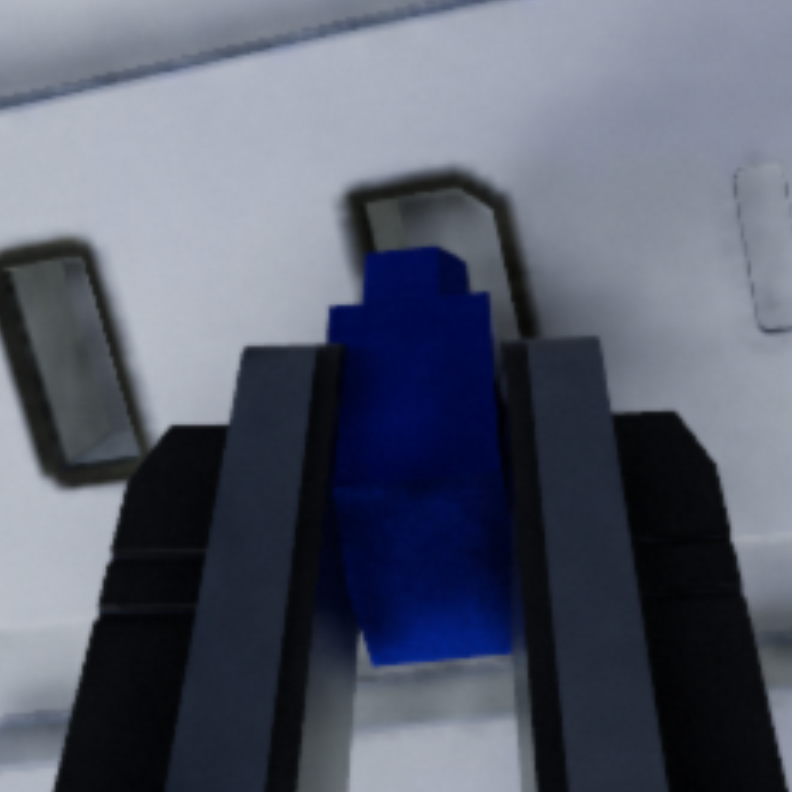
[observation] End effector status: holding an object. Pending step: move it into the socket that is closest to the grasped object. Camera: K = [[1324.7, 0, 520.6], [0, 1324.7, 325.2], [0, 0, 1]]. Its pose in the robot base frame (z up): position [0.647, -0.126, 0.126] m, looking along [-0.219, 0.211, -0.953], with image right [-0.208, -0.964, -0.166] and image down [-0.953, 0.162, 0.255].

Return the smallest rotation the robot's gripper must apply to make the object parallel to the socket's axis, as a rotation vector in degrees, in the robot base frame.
[-6, 30, 0]
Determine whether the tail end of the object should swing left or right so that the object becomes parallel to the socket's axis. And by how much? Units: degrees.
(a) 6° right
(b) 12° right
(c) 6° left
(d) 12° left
d
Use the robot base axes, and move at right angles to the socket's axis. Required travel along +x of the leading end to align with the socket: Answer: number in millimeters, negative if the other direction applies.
0.0
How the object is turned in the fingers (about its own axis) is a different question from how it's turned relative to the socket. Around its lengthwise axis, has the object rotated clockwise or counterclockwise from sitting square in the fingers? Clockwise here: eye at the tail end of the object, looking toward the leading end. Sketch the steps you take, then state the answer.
Across its leading end, its midline runs from [381, 328] to [476, 317]
Square in the fingers, that would run from [381, 325] to [476, 321]
So it's rolled about 6° counterclockwise
=> counterclockwise
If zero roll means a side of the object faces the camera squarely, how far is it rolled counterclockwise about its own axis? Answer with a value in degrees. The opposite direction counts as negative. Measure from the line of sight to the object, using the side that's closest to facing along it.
8
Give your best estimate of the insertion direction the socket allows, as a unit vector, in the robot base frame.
[0.00, 0.00, -1.00]
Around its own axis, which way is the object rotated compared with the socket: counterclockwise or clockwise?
clockwise
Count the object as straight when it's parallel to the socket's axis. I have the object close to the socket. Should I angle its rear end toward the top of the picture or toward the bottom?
Top
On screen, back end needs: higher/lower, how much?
Higher, 28°
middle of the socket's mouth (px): [447, 303]
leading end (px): [429, 323]
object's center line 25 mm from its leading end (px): [432, 568]
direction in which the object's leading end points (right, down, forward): [-0.06, -0.68, 0.73]
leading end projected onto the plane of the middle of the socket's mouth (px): [446, 303]
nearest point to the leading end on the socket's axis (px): [429, 322]
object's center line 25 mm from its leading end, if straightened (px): [340, 420]
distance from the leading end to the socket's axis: 0.1 mm
